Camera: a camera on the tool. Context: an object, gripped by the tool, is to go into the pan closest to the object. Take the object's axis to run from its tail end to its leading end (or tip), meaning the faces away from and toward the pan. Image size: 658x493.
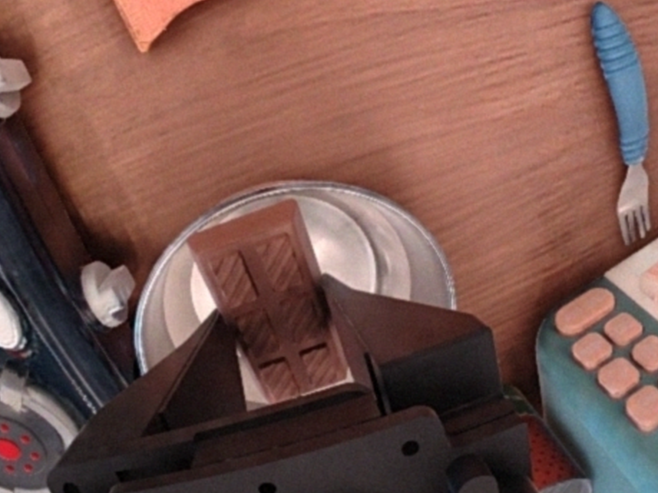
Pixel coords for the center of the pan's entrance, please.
(303, 346)
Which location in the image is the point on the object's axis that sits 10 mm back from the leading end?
(279, 323)
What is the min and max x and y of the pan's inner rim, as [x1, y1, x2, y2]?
[142, 192, 450, 457]
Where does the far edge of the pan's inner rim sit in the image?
(331, 451)
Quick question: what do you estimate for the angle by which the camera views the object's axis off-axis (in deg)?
34
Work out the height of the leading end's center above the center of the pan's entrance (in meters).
0.0056
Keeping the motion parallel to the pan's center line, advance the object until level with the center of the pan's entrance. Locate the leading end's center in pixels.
(273, 297)
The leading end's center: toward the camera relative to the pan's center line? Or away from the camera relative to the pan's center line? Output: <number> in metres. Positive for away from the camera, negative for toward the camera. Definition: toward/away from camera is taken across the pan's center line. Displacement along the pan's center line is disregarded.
-0.0226
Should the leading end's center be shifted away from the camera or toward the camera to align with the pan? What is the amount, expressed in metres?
0.0226 m away
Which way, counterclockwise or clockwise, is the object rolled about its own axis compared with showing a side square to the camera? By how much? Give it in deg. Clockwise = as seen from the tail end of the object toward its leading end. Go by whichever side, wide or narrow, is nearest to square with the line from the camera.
8° counterclockwise
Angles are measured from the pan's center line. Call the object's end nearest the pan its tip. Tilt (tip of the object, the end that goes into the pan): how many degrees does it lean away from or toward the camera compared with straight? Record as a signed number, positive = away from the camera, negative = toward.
-5°
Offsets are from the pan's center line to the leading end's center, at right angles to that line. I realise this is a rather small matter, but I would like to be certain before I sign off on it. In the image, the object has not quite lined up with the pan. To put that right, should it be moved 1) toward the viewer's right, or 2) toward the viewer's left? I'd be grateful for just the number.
1
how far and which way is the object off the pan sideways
5.5 mm left
